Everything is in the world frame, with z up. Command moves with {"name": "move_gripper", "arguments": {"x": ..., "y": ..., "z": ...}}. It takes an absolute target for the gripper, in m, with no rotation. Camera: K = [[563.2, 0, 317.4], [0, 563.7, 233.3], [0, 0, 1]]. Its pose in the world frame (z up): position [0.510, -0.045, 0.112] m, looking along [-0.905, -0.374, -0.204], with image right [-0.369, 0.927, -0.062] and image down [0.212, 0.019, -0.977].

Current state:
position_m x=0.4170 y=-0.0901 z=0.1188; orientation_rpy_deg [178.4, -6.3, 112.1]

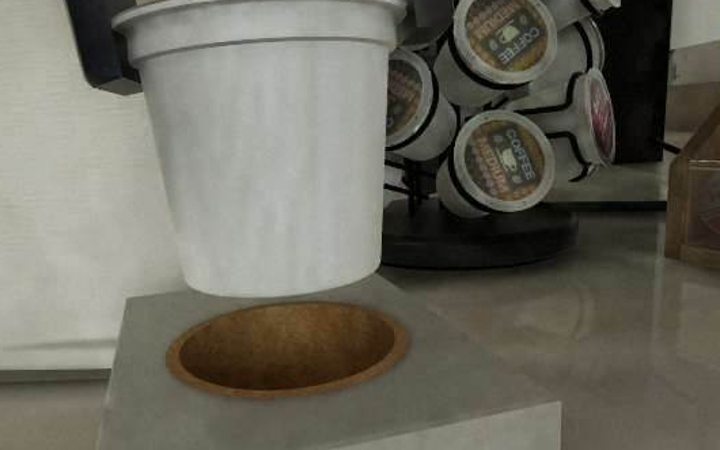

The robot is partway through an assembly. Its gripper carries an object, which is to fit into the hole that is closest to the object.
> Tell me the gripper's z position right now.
0.1188
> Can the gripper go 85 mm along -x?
{"name": "move_gripper", "arguments": {"x": 0.3320, "y": -0.0901, "z": 0.1188}}
